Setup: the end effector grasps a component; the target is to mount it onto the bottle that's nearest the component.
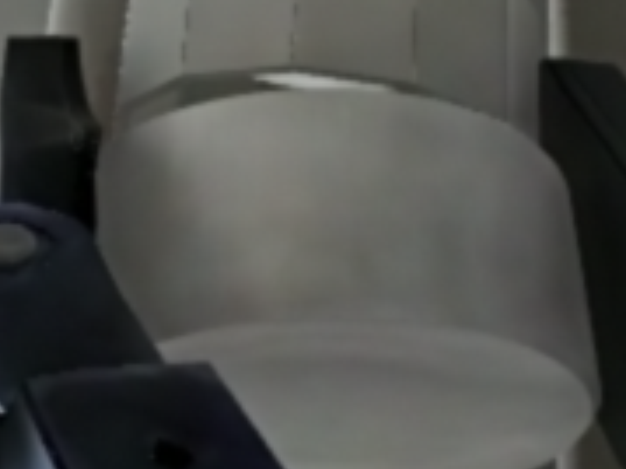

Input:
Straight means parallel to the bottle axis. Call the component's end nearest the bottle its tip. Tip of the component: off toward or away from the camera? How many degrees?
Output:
Away, 6°
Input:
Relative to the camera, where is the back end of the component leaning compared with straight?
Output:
Toward the camera
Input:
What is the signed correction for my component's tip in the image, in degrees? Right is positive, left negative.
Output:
8°
